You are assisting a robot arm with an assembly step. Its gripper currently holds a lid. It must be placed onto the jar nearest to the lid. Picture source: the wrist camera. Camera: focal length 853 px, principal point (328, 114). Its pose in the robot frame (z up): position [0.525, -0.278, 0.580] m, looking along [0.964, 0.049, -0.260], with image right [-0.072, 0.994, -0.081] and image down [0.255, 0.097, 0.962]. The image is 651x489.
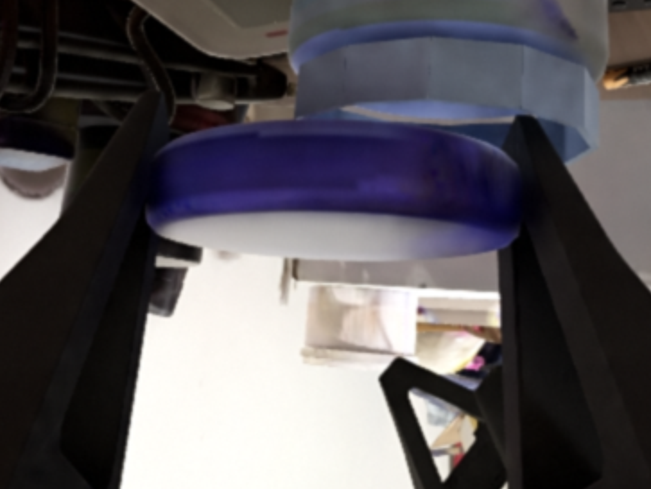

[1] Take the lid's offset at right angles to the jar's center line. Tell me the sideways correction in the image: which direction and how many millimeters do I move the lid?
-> Right, 17.0 mm
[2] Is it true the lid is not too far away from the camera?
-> Yes
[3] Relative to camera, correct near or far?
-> Far
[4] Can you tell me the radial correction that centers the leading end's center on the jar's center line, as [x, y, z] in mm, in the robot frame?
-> [7.3, 18.1, 0.0]
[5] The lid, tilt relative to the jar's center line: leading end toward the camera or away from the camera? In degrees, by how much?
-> Away, 1°
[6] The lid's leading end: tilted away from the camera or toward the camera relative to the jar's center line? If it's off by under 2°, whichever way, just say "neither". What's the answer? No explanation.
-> neither
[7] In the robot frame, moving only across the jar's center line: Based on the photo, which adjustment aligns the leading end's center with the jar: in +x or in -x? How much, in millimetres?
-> +x, 7.3 mm
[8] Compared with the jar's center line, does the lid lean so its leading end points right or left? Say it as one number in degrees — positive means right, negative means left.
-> -2
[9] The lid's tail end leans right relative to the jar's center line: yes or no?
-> Yes
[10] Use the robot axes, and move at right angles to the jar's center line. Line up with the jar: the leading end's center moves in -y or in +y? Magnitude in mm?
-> +y, 18.1 mm
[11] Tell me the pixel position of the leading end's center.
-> (338, 161)
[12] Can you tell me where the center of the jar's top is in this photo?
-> (439, 143)
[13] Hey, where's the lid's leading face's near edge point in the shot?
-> (328, 111)
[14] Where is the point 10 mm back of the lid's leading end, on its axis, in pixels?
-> (335, 221)
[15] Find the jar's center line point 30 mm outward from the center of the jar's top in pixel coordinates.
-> (431, 316)
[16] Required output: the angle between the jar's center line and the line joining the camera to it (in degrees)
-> 76°
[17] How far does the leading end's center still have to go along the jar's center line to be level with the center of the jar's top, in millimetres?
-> 6.6 mm
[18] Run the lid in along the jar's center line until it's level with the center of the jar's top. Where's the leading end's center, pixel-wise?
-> (341, 123)
